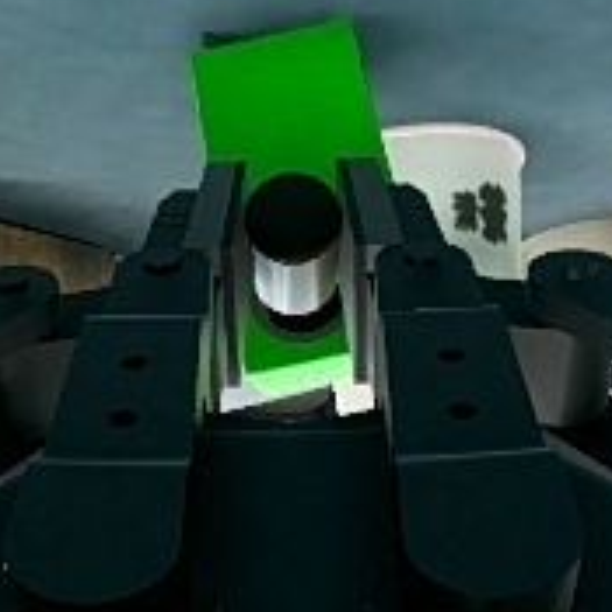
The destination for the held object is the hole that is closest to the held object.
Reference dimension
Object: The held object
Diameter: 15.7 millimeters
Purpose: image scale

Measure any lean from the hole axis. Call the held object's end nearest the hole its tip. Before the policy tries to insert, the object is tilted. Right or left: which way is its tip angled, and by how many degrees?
Left, 4 degrees

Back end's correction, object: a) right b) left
b
